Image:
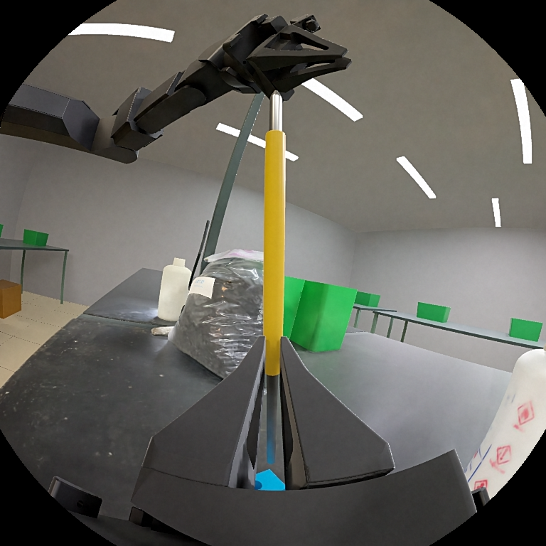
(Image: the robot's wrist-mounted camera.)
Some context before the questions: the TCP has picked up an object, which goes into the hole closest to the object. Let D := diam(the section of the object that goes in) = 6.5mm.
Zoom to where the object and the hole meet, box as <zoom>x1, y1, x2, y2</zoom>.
<zoom>210, 410, 310, 510</zoom>
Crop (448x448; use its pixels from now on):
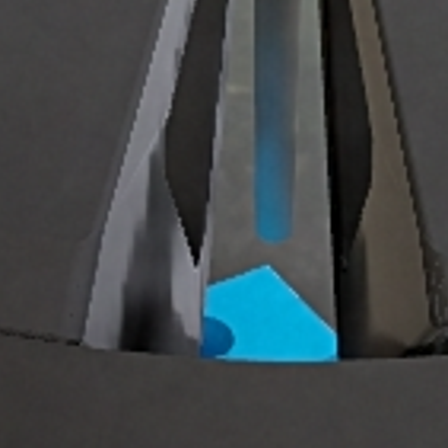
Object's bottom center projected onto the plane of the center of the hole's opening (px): x=252, y=300
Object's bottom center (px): x=274, y=230
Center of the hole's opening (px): x=204, y=336

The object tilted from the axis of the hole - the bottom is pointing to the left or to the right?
Right
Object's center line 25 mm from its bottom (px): x=275, y=153
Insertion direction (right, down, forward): [-0.18, 0.98, -0.02]

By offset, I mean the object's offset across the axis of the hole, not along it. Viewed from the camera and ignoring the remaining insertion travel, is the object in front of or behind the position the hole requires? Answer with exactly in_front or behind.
behind

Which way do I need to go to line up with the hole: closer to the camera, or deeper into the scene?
Closer to the camera.
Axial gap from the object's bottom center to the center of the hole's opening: 23.5 mm

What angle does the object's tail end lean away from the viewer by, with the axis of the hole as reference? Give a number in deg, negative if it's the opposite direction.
-10

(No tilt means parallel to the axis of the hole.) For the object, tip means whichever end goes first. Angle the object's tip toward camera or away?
toward
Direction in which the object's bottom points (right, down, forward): [-0.01, 0.99, 0.13]
